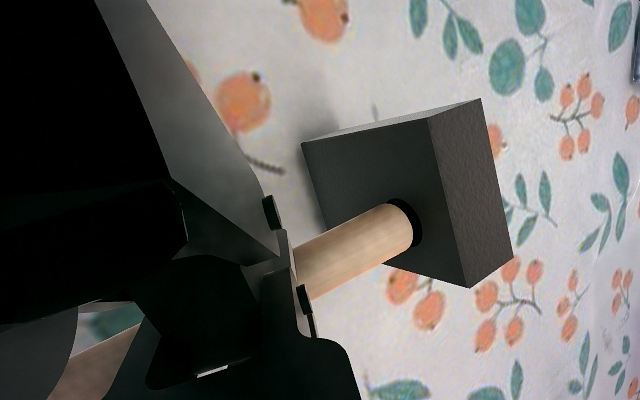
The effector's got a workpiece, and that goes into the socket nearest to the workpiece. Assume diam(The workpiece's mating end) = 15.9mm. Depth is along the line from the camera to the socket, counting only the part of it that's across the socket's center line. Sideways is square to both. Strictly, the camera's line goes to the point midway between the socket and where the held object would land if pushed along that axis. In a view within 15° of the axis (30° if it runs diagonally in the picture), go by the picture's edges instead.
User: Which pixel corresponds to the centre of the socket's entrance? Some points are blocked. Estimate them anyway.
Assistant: [402, 223]
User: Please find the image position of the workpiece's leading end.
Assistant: [402, 222]
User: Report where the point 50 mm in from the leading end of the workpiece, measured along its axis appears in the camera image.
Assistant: [258, 297]
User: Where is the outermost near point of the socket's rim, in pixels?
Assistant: [417, 215]
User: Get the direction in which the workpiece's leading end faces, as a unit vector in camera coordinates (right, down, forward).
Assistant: [0.85, -0.37, 0.38]
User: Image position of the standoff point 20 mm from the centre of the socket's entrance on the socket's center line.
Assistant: [354, 248]
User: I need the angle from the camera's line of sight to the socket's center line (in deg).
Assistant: 54 degrees
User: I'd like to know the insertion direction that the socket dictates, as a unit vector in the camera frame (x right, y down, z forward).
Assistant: [0.82, -0.35, 0.45]
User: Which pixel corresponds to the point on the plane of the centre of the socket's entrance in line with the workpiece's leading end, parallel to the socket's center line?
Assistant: [407, 219]
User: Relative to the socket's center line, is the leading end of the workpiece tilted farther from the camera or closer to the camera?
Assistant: closer
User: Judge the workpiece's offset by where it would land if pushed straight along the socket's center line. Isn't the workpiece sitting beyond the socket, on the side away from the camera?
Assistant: No
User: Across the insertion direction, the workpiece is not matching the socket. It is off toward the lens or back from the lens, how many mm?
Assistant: Toward the lens, 3.2 mm.
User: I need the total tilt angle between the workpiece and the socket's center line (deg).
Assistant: 4 degrees
